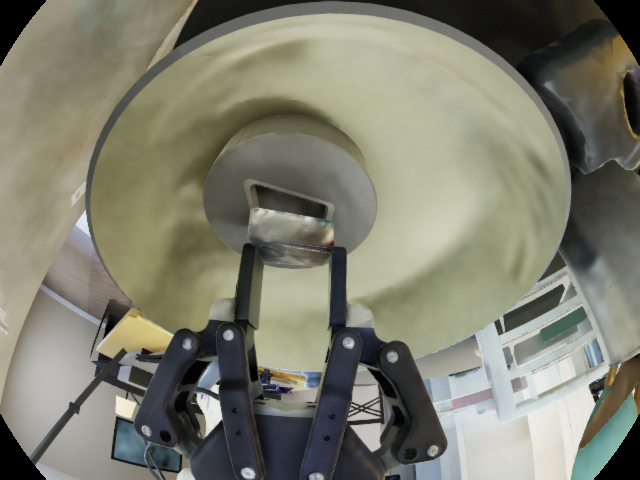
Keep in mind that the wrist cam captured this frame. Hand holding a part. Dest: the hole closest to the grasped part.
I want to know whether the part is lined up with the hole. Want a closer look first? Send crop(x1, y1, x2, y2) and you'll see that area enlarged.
crop(210, 150, 350, 290)
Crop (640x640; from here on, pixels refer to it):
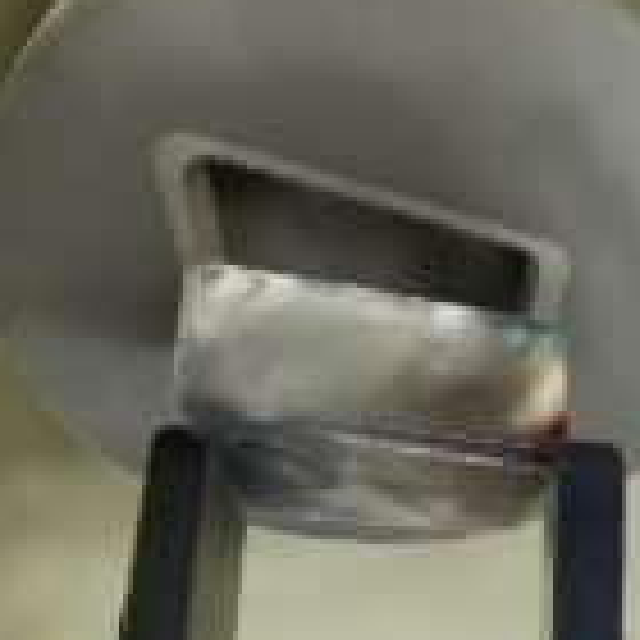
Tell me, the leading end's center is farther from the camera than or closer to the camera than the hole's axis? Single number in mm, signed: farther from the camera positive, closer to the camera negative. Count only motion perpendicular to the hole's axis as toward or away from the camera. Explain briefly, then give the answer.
Leading end at [375, 350], hole at [356, 304]
Gap along the axis ≈ 8.0 mm
Pushed straight in, it lands at [380, 303]
Its miss has a component of 3.1 px closer to the camera
Scale that way ≈ 6.22 px/mm
Offset = 3.1 / 6.22 = 0.5 mm
Answer: -0.5
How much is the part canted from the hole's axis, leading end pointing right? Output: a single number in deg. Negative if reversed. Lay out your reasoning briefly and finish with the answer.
Leading end at [375, 350]
10 mm back along its center line: [372, 431]
If it were straight, that would be at [368, 414]
The difference has a component of 5.7 px right
At about 9.12 px/mm, that's 5.7 / 9.12 = 0.6 mm
Its rear end leans asin(0.6 / 10) = 3° that way, so its leading end points left
Answer: -3
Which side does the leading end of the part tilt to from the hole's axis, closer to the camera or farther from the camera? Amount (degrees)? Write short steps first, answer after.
If it were straight, the part would be seen about 44° from end-on
It's seen about 63° from end-on
Its rear end leans 63 - 44 = 19° farther from the camera, so its leading end points closer to the camera
Answer: closer, 19°
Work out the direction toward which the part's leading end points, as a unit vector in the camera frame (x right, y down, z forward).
[-0.01, -0.92, 0.40]
